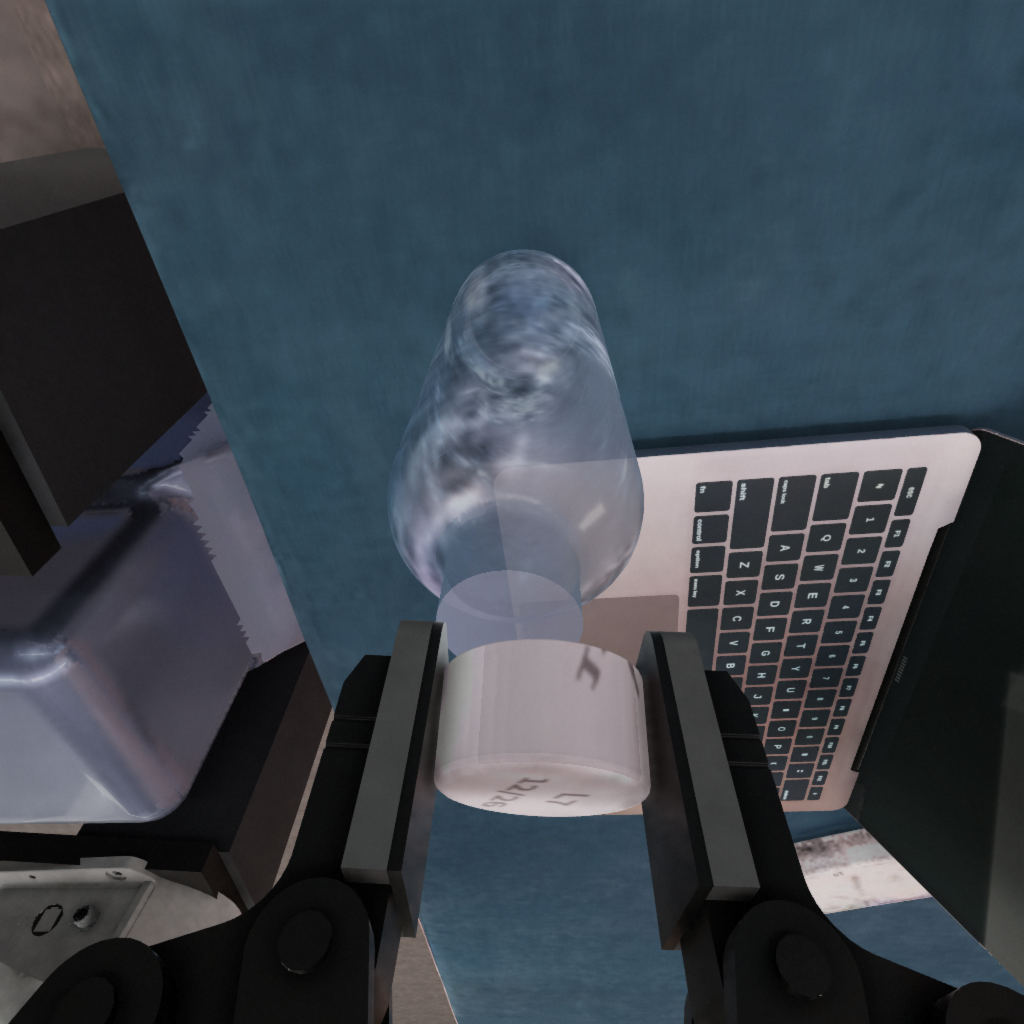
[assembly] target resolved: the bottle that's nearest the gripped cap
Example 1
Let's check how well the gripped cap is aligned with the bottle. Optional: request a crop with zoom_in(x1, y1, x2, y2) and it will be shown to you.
zoom_in(430, 480, 830, 880)
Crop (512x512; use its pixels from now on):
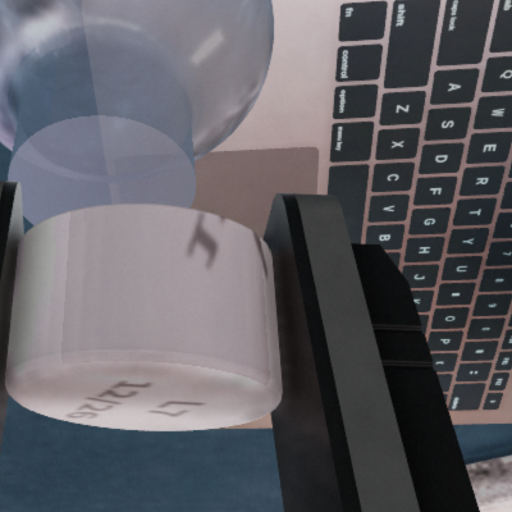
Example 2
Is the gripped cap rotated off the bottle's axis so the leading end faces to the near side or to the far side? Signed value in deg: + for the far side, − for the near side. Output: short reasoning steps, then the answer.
If it were straight, the gripped cap would be seen about 51° from end-on
It's seen about 68° from end-on
Its tail end leans 68 - 51 = 17° to the far side, so its leading end points to the near side
Answer: -17
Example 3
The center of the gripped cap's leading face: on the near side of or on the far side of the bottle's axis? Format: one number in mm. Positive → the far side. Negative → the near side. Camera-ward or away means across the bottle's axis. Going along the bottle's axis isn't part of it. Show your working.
Leading end at [143, 258], bottle at [101, 186]
Gap along the axis ≈ 10.9 mm
Pushed straight on, it lands at [143, 194]
Its miss has a component of 6.9 px to the far side
Scale that way ≈ 5.04 px/mm
Offset = 6.9 / 5.04 = 1.4 mm
Answer: 1.4
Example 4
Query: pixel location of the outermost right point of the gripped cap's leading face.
[270, 263]
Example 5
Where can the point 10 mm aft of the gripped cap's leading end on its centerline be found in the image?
[142, 338]
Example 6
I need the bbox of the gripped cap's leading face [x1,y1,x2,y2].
[18, 202, 271, 301]
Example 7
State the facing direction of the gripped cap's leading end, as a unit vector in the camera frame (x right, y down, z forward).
[0.05, -0.79, 0.61]
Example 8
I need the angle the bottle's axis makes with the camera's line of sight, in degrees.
46
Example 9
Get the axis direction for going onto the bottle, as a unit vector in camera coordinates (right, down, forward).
[0.04, -0.59, 0.81]
